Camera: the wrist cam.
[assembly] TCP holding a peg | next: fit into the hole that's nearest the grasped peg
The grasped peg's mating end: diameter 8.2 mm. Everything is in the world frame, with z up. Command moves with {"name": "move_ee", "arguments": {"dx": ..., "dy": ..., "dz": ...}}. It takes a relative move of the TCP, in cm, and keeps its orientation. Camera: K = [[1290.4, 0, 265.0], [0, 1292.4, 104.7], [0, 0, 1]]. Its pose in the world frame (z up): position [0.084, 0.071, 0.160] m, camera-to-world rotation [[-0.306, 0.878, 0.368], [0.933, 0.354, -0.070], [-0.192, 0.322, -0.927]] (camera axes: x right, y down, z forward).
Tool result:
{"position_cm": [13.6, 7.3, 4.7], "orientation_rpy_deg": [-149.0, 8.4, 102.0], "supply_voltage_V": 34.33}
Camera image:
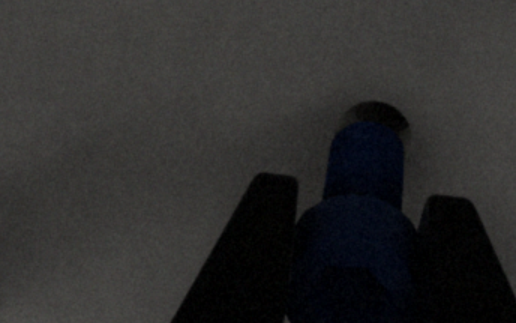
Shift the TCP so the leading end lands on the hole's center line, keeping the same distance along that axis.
{"name": "move_ee", "arguments": {"dx": 0.2, "dy": 0.0, "dz": 0.0}}
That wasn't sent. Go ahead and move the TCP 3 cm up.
{"name": "move_ee", "arguments": {"dx": 0.0, "dy": 0.0, "dz": 3.0}}
